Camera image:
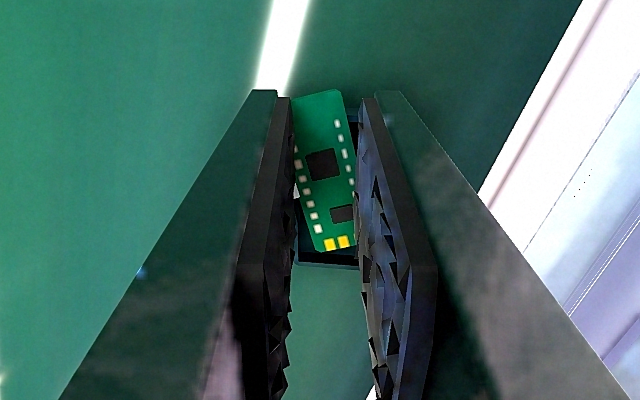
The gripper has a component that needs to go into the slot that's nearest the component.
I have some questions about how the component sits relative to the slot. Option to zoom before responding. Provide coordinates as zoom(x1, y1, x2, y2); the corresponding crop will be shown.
zoom(80, 0, 470, 390)
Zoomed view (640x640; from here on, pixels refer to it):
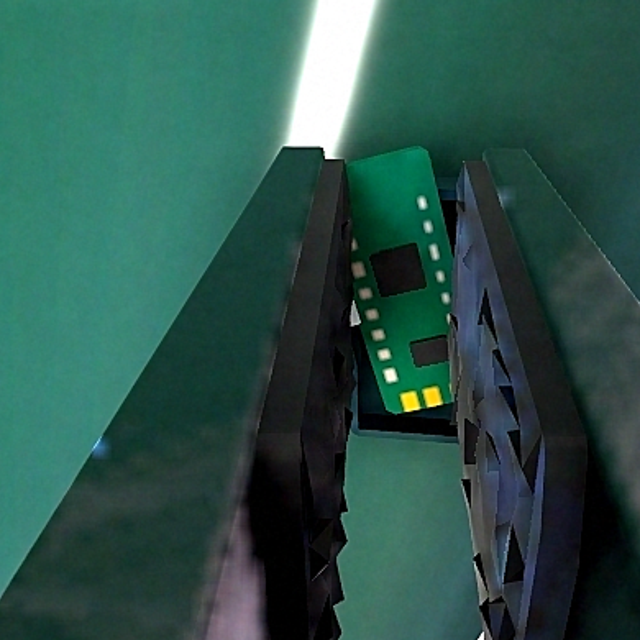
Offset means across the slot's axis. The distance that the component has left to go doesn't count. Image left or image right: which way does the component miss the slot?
Image left
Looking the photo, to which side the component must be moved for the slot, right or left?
Right
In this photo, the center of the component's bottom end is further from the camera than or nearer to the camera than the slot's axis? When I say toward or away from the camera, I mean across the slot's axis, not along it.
Nearer
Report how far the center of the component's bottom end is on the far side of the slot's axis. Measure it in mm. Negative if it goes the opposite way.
-8
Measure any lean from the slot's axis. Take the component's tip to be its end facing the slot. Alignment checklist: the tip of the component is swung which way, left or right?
left
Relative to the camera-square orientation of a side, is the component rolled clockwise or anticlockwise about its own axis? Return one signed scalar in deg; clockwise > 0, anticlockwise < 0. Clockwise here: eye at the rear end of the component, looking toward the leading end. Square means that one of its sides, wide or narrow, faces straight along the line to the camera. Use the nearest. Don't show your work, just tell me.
-11
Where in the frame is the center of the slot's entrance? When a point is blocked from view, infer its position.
(412,325)
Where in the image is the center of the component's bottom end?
(405,288)
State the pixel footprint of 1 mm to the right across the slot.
8.7
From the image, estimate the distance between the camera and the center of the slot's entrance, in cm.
8.9 cm
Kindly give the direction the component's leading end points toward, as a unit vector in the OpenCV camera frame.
[-0.01, -0.50, 0.86]
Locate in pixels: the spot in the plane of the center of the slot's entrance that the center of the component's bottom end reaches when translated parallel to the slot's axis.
(411,262)
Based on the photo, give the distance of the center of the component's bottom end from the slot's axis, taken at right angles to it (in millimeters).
8
